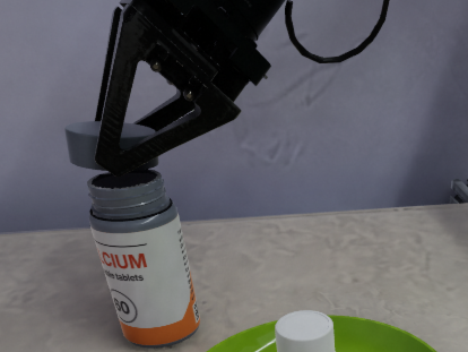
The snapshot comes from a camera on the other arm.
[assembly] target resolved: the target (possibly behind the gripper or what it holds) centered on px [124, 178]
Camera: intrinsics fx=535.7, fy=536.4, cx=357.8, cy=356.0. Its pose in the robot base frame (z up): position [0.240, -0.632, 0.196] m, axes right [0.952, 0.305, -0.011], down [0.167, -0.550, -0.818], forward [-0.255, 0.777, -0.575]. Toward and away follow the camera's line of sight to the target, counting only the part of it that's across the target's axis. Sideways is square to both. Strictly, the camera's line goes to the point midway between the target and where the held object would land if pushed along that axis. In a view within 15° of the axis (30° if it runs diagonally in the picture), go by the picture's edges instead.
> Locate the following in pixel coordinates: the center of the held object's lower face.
[115, 161]
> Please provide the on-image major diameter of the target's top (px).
74 px
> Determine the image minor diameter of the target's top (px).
20 px
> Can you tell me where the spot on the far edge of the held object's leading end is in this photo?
[113, 151]
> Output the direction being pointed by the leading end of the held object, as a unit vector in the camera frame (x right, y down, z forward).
[-0.11, 0.85, 0.52]
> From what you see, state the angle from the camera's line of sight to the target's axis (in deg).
75°
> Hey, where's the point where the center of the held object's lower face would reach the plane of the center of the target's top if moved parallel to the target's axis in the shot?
[117, 170]
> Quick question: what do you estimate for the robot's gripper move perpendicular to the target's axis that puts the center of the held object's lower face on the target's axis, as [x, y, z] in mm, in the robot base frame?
[14.3, -12.3, 0.0]
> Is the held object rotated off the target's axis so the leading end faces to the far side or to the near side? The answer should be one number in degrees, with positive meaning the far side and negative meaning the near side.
-1
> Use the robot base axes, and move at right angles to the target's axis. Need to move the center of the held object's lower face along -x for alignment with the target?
No
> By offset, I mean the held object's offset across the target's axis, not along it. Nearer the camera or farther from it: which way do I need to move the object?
Nearer the camera.
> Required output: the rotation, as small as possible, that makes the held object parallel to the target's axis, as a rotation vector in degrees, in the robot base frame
[6, -5, 0]
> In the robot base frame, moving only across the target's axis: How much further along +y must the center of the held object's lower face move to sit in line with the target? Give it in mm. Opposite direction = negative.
-12.3
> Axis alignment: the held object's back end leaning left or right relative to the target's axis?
Right
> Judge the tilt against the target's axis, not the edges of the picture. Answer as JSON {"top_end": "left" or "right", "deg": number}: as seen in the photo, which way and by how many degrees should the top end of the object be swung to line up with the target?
{"top_end": "left", "deg": 8}
